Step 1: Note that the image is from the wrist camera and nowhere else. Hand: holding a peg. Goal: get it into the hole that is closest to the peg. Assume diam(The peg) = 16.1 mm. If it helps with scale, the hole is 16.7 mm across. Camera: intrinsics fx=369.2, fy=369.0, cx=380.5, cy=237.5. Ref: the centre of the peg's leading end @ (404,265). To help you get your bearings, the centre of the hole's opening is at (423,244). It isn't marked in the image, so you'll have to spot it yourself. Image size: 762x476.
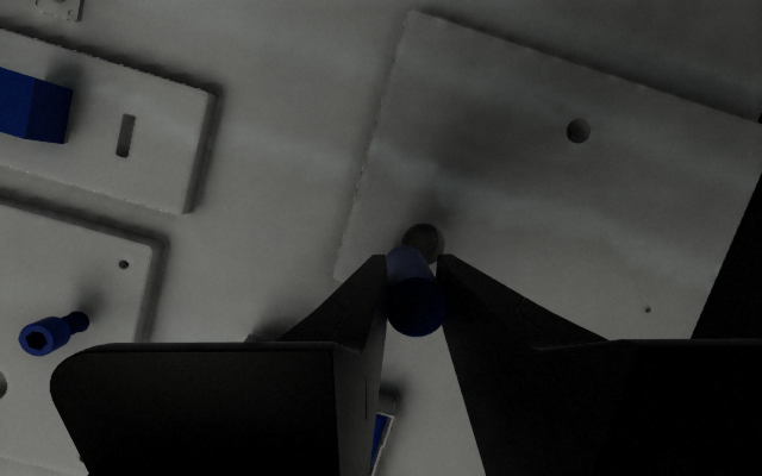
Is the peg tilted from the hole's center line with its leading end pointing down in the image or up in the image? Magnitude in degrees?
0°
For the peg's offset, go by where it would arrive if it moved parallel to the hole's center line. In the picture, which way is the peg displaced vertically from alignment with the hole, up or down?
Down
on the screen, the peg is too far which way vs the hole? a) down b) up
a
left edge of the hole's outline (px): (402,244)
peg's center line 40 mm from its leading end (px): (413,297)
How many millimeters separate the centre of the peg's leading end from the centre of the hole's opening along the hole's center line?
Can't tell exactly when looking along the axis: roughly 0 to 14 mm. A side view would help.
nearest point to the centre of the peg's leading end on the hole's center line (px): (424,246)
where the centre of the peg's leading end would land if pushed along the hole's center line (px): (403,263)
